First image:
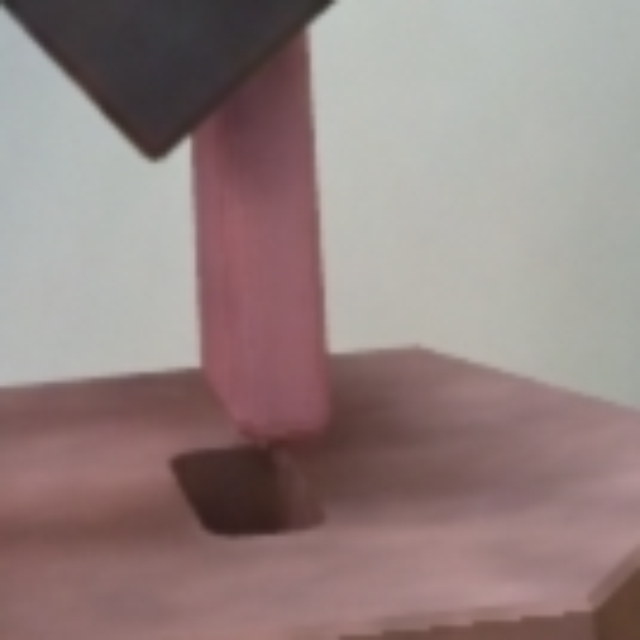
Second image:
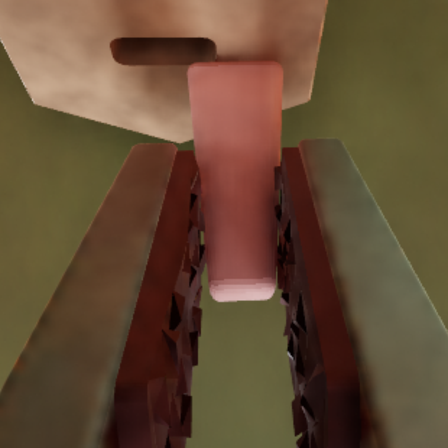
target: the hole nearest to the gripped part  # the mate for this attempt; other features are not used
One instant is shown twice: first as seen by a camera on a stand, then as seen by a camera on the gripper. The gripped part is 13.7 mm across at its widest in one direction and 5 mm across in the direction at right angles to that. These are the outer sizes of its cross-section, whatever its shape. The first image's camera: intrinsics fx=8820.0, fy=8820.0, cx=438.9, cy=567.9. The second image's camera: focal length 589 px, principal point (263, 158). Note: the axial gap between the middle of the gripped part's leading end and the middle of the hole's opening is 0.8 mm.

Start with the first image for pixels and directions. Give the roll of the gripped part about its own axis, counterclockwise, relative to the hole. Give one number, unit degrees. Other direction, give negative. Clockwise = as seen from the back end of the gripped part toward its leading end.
0
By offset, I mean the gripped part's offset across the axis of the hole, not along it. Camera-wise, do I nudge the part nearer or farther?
nearer
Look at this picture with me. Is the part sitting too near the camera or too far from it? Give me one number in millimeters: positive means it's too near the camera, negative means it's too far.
-10 mm
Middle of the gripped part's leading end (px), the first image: (266, 413)
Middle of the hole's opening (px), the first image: (246, 490)
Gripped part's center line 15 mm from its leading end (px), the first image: (251, 124)
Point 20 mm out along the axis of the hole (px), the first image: (224, 97)
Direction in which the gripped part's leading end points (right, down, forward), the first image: [0.04, 0.96, 0.29]
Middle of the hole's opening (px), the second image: (164, 52)
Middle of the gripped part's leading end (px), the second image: (234, 67)
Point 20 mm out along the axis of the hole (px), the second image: (156, 176)
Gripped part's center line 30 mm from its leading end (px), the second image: (242, 265)
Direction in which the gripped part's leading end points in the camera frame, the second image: [-0.05, -0.87, 0.49]
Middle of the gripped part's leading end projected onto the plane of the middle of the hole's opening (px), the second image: (234, 63)
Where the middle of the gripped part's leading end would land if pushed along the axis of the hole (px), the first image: (267, 428)
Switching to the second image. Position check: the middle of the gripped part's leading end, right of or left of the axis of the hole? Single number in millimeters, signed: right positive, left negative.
10
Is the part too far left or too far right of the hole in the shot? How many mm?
Right, 10 mm
